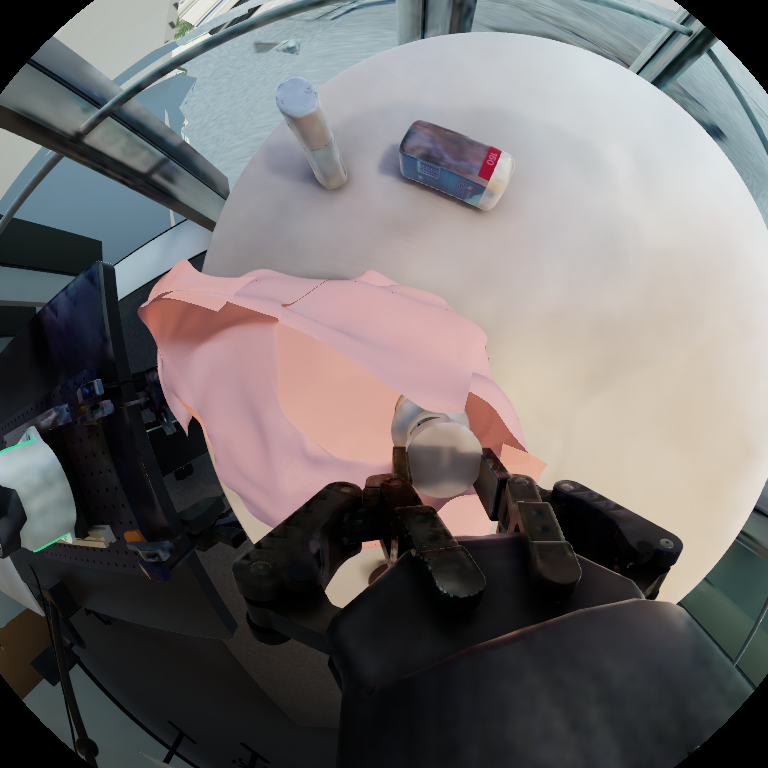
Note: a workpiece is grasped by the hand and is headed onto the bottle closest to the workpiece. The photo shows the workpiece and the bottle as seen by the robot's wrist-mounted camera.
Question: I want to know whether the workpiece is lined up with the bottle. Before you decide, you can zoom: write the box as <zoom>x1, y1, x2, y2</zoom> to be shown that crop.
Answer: <zoom>400, 370, 530, 500</zoom>
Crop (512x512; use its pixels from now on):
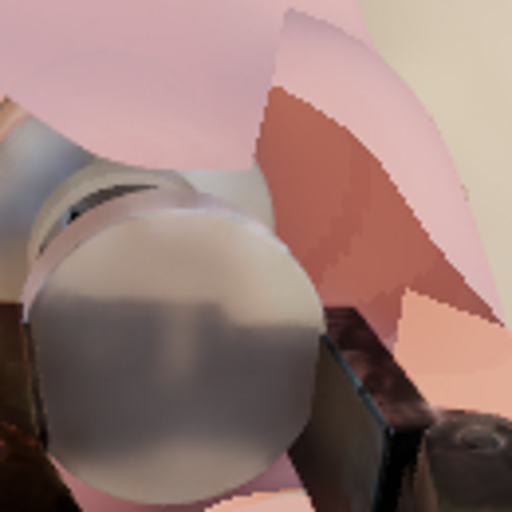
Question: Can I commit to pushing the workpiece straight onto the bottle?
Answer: Yes. It's lined up and straight, so guide it straight on.
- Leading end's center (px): (163, 332)
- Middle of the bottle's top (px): (131, 278)
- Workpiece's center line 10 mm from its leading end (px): (172, 357)
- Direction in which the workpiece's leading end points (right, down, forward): [0.05, -0.11, 0.99]
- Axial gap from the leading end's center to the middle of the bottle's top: 34.4 mm
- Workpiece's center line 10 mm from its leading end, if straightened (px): (171, 357)
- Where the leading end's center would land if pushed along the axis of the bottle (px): (139, 265)
